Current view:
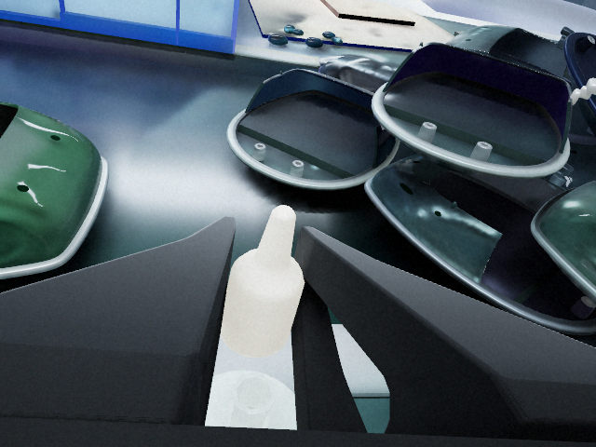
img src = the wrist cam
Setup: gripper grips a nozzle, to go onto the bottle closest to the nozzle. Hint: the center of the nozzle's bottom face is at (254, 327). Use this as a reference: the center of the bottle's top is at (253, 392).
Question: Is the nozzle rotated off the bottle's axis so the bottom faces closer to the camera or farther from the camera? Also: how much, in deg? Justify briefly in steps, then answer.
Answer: Bottom at (254, 327)
30 mm back along its center line: (274, 232)
If it were straight, that would be at (273, 235)
The difference has a component of 2.8 px farther from the camera
At about 3.22 px/mm, that's 2.8 / 3.22 = 0.9 mm
Its tail end leans asin(0.9 / 30) = 2° that way, so its bottom points closer to the camera
Answer: closer, 2°

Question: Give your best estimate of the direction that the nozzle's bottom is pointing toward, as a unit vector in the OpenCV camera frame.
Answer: [-0.19, 0.78, 0.59]

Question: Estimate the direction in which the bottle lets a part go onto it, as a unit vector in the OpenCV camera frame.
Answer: [-0.19, 0.76, 0.62]

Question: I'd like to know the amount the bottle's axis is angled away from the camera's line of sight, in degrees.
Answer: 30°

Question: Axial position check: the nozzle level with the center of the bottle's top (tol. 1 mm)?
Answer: no

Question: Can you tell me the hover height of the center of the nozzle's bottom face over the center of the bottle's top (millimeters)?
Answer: 28.9 mm

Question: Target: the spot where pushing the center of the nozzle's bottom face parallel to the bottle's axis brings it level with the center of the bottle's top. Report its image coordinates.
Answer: (241, 390)
